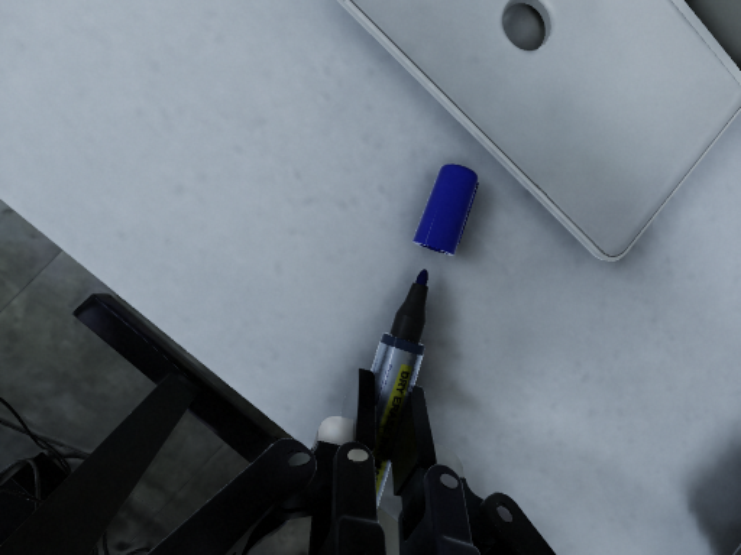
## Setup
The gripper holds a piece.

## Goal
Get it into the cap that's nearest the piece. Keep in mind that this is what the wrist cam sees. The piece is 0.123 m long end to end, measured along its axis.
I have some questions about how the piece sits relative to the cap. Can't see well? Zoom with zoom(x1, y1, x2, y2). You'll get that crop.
zoom(370, 200, 520, 350)
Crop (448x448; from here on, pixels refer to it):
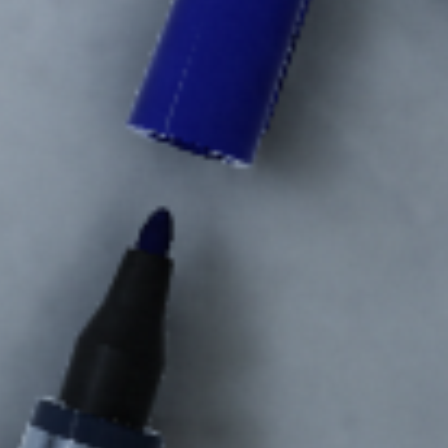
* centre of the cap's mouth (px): (187, 146)
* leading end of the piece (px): (165, 207)
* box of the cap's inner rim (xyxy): [141, 131, 234, 162]
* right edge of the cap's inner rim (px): (234, 162)
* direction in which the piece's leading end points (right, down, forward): [0.30, -0.95, 0.09]
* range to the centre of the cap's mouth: 17.1 cm

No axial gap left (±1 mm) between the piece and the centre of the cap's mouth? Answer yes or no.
no
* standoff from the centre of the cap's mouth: 9.1 mm
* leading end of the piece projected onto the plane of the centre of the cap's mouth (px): (186, 145)
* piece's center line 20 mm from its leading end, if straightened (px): (117, 341)

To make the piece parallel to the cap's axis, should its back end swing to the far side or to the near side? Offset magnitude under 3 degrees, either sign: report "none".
far side

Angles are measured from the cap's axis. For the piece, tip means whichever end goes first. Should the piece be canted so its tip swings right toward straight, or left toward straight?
Right

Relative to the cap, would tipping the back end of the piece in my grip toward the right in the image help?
No
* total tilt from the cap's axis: 8 degrees
